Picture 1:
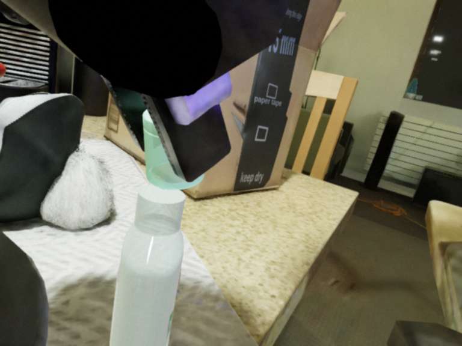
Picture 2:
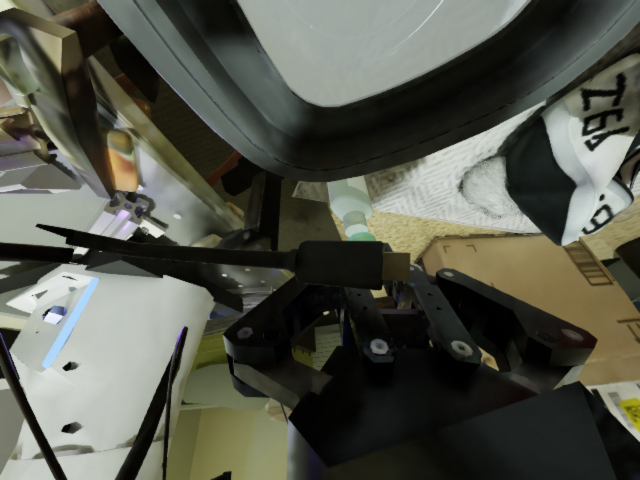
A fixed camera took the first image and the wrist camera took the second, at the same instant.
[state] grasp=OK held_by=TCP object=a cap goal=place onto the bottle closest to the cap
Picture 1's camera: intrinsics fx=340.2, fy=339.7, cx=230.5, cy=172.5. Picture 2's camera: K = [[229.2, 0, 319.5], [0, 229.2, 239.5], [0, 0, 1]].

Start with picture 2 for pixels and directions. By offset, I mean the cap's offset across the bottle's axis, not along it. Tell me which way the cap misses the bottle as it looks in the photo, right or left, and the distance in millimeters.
Right, 1.9 millimeters
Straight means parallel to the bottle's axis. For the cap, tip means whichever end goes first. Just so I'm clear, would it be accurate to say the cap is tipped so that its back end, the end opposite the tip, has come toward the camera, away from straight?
Yes
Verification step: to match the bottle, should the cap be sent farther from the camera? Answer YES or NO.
NO
